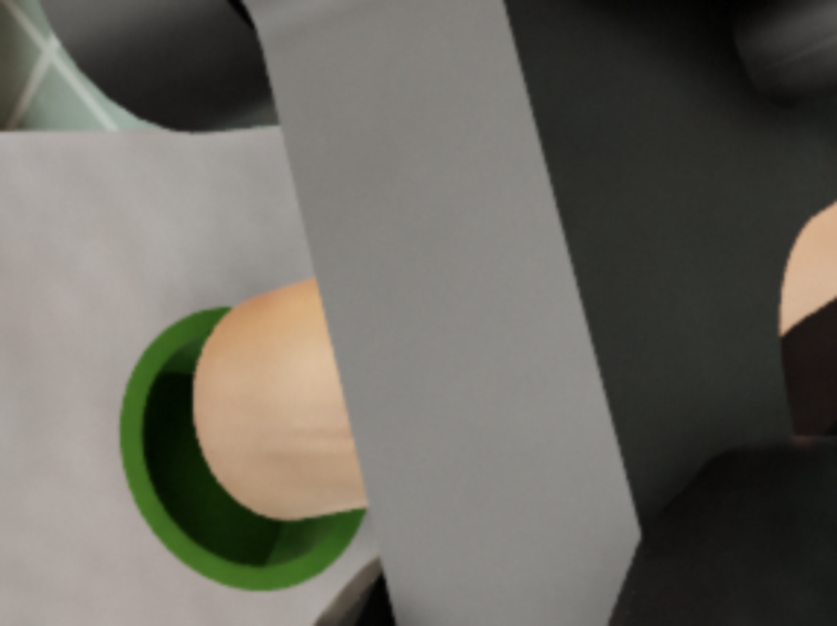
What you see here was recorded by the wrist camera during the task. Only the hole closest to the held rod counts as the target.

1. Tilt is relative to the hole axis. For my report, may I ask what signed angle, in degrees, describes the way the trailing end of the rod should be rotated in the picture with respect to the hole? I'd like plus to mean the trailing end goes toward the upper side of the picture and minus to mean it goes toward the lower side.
+12°
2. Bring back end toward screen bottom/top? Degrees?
Toward screen top, 12°
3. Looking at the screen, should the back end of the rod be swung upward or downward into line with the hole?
upward
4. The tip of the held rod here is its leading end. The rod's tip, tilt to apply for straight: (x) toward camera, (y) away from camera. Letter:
y
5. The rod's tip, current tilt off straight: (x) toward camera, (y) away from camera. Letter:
x
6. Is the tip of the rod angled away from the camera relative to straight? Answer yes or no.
no
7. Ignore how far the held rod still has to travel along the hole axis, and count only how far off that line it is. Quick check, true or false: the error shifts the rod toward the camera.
False
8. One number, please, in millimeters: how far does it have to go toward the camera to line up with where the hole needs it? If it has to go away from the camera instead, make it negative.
+1.0 mm
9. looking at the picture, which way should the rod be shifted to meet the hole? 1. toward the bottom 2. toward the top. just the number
1
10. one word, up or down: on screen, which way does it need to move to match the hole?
down
